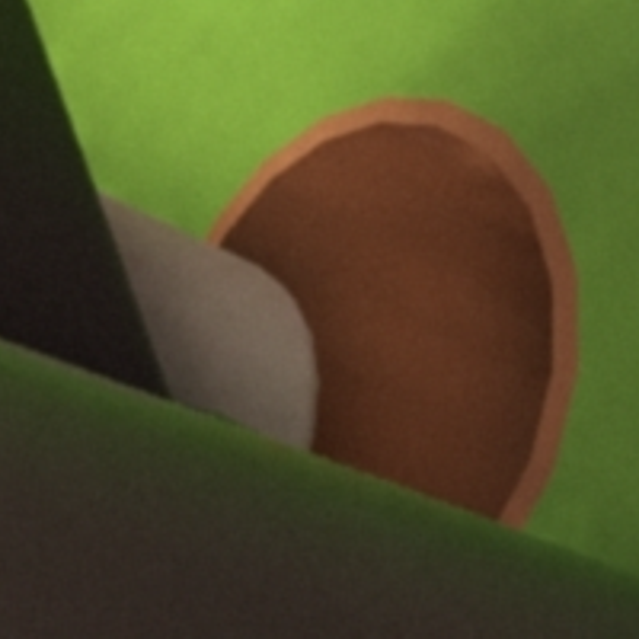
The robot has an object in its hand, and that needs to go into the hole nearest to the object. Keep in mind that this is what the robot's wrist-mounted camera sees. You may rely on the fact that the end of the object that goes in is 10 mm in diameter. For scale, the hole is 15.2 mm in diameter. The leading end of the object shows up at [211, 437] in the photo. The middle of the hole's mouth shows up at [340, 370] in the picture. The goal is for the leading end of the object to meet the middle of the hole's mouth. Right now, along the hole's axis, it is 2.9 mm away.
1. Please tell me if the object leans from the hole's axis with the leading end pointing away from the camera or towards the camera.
Towards
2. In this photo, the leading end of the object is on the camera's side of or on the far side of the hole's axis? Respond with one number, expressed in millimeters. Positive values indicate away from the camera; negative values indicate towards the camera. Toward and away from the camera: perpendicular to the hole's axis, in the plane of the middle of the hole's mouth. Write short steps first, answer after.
Leading end at [211, 437], hole at [340, 370]
Gap along the axis ≈ 2.9 mm
Pushed straight in, it lands at [289, 471]
Its miss has a component of 14.6 px away from the camera
Scale that way ≈ 23.96 px/mm
Offset = 14.6 / 23.96 = 0.6 mm
Answer: +0.6
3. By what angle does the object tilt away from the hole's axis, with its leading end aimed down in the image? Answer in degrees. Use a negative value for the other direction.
+1
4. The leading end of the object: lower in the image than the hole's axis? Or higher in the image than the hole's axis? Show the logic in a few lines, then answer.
Leading end at [211, 437], hole at [340, 370]
Gap along the axis ≈ 2.9 mm
Pushed straight in, it lands at [289, 471]
Its miss has a component of 113.1 px down in the image
Scale that way ≈ 34.83 px/mm
Offset = 113.1 / 34.83 = 3.2 mm
Answer: Lower
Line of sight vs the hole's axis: 50°
